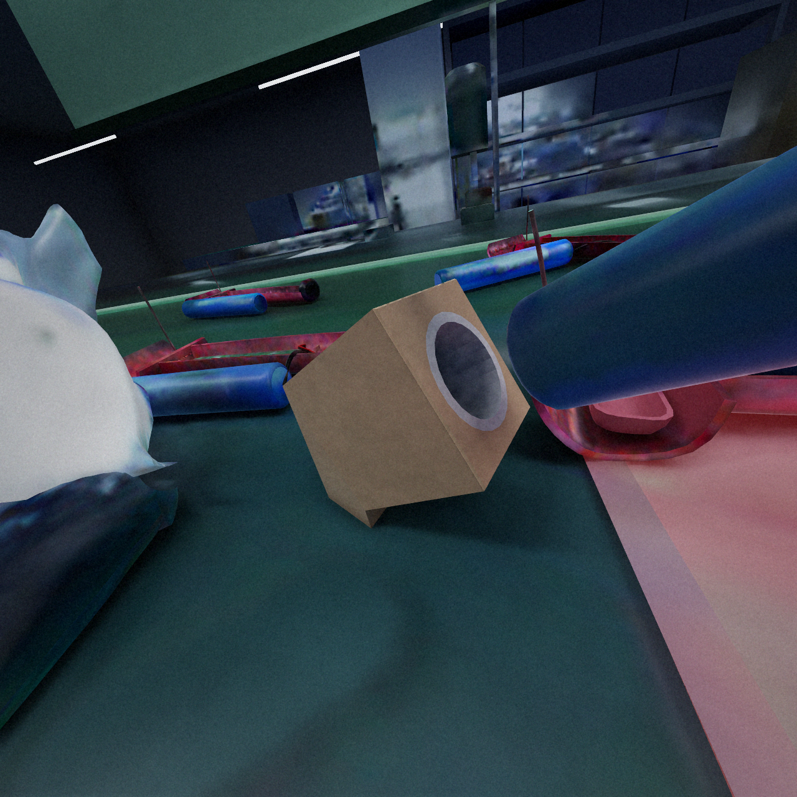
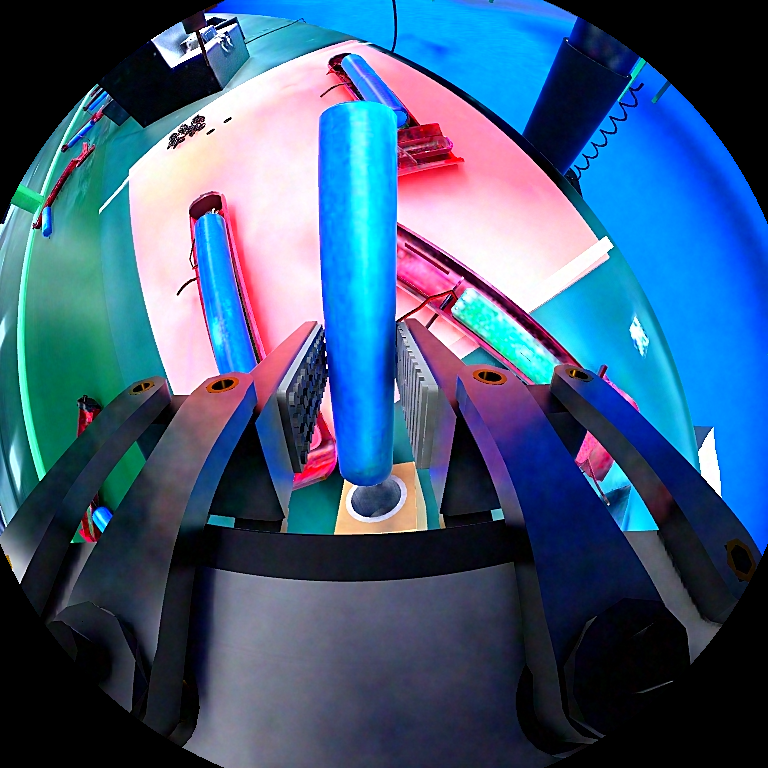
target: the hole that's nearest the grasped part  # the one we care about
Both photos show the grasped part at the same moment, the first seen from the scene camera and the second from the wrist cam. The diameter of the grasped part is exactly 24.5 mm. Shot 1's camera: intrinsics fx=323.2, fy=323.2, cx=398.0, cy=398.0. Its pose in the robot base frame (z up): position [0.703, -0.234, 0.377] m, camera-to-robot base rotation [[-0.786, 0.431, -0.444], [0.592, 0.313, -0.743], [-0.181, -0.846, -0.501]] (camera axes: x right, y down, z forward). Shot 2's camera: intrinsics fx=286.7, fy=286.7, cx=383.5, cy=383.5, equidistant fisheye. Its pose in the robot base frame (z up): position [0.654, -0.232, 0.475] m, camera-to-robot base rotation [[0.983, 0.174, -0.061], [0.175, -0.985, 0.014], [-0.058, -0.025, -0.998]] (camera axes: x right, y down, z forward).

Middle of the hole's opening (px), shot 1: [470, 369]
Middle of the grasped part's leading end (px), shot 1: [541, 354]
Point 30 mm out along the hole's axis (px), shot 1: [604, 304]
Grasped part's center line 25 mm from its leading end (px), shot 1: [689, 300]
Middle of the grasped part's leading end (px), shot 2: [366, 469]
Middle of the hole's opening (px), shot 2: [375, 496]
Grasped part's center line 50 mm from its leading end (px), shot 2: [361, 373]
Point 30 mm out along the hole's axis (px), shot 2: [357, 453]
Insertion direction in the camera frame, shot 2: [0.24, 0.85, 0.47]
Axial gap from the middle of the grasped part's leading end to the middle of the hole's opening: 15.8 mm
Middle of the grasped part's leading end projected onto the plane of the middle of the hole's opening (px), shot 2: [375, 490]
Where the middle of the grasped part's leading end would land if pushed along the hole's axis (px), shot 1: [479, 381]

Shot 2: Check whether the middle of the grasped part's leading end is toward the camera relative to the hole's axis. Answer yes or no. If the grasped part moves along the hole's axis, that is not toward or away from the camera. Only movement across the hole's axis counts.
No

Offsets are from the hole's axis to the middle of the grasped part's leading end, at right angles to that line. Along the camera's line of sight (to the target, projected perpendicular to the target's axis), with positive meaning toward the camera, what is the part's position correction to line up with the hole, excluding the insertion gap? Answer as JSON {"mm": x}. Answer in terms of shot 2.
{"mm": 3.8}

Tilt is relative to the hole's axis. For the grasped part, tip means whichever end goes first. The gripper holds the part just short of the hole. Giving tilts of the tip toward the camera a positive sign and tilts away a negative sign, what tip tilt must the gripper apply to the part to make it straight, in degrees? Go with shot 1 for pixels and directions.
+13.8°

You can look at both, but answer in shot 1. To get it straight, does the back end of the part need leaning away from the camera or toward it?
Away from the camera
